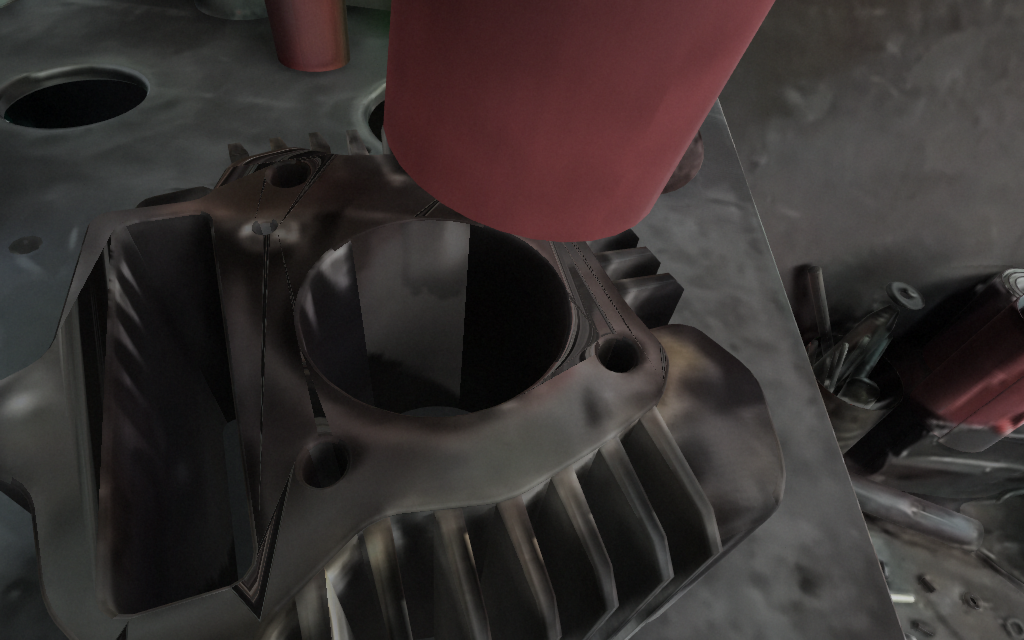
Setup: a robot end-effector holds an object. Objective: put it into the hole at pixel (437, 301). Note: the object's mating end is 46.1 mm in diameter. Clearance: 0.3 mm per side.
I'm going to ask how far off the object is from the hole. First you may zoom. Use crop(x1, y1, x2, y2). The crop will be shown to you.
crop(110, 0, 720, 610)
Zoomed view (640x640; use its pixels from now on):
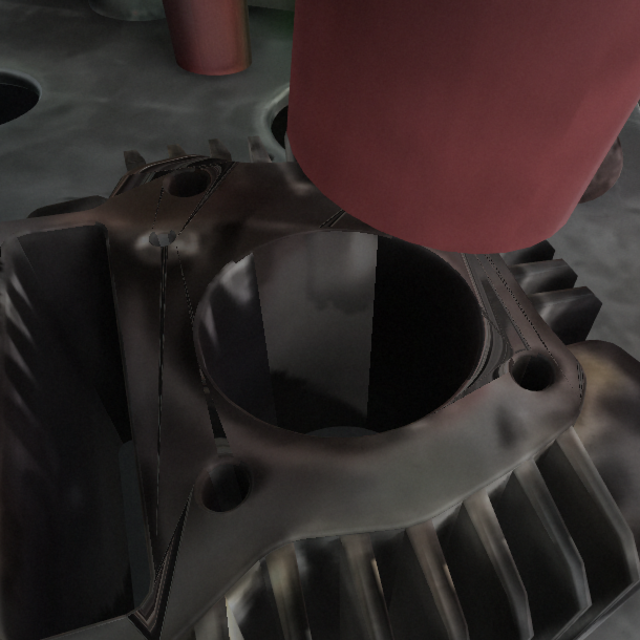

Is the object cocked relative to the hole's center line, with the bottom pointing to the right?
No

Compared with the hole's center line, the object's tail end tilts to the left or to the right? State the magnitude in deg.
8 degrees right

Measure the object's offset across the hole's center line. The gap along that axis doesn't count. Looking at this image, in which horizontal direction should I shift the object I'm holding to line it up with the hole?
To the left.

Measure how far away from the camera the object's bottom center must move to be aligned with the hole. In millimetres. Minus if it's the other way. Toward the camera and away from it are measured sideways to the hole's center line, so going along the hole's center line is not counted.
-13.1

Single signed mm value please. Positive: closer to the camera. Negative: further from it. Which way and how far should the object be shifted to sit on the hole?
13.1

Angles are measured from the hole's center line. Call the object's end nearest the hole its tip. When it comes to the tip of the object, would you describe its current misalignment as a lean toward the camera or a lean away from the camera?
Away

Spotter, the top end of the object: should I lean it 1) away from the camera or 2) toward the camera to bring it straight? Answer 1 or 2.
1

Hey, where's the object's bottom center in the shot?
(438, 146)

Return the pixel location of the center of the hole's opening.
(343, 315)

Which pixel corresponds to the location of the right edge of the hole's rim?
(482, 326)

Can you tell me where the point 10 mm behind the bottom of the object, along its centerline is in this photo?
(456, 87)

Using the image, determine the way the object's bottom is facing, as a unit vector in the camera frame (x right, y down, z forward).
[-0.24, 0.60, 0.77]

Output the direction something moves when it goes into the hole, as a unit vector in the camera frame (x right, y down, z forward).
[-0.10, 0.66, 0.74]

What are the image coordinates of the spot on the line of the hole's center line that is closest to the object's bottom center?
(344, 186)

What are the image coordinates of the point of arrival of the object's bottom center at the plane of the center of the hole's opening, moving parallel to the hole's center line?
(421, 271)

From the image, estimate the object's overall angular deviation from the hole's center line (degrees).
9
